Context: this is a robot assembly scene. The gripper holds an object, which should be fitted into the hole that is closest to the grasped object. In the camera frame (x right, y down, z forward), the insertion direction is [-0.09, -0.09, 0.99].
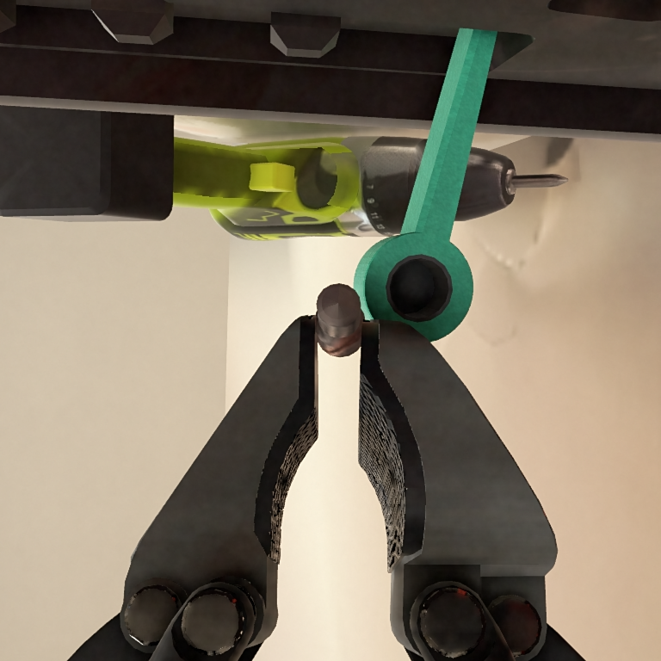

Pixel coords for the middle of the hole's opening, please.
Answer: (419, 288)
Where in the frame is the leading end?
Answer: (340, 334)
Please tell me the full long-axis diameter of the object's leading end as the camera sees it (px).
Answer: 49 px
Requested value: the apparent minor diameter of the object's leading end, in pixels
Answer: 46 px
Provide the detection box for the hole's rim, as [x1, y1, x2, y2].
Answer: [389, 258, 448, 318]
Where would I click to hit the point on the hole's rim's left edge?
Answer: (389, 288)
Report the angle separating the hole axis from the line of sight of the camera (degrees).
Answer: 12°
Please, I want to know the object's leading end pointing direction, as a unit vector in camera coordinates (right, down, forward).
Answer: [0.03, 0.25, 0.97]
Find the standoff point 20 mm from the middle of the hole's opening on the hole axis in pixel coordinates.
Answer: (444, 292)
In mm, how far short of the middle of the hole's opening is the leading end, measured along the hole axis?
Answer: Hard to tell from nearly end-on: roughly 0 to 11 mm. A look from the side would settle it.
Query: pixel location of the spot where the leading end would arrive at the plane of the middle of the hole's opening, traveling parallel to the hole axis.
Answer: (339, 334)
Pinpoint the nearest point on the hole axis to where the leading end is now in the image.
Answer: (421, 288)
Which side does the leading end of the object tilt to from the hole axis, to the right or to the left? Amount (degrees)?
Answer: right, 7°
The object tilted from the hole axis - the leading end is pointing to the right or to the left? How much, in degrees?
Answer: right, 7°
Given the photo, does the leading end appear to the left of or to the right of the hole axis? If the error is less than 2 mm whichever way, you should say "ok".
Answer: left
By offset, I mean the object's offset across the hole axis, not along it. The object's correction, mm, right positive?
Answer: 14.9 mm
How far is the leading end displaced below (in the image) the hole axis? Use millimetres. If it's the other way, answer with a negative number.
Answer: +8.4
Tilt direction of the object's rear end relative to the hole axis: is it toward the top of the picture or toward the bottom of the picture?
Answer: up
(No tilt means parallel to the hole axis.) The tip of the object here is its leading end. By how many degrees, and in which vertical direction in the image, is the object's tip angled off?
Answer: 20° down
